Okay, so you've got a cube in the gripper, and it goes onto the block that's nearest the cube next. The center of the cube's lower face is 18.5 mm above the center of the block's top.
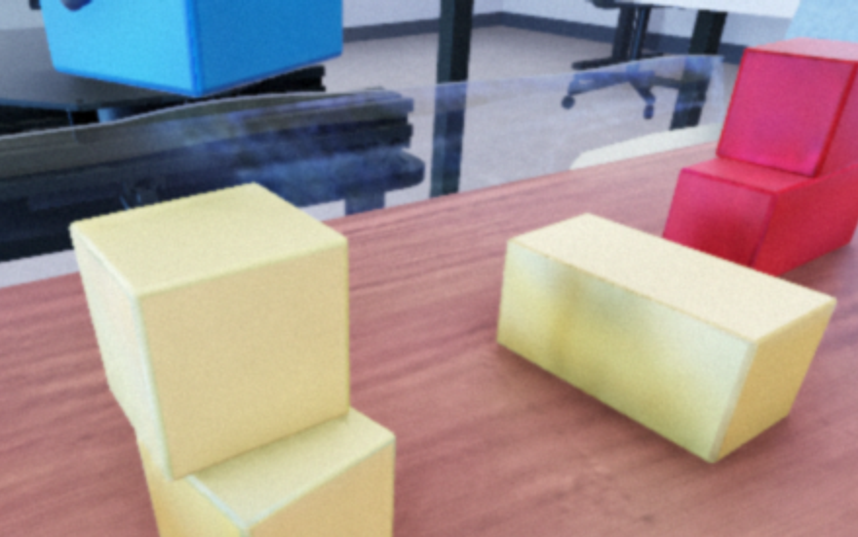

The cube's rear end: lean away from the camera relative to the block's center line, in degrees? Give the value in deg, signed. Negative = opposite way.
-2
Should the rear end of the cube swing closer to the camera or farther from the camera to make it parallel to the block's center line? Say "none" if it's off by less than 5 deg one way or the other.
none
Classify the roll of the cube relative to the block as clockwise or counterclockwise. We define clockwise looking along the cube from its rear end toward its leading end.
Counterclockwise
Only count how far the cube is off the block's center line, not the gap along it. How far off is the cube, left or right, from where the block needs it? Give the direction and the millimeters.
2.6 mm right
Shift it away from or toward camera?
Toward
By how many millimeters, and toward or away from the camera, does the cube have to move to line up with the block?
13.8 mm toward the camera.
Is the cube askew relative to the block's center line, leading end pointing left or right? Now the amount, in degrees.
Left, 1 deg
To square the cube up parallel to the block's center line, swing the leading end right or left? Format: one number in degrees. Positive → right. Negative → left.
1
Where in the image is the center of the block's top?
(203, 228)
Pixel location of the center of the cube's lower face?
(201, 64)
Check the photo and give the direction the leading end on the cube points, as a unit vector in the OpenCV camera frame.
[0.01, 0.81, 0.59]
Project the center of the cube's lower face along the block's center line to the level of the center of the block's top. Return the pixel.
(217, 194)
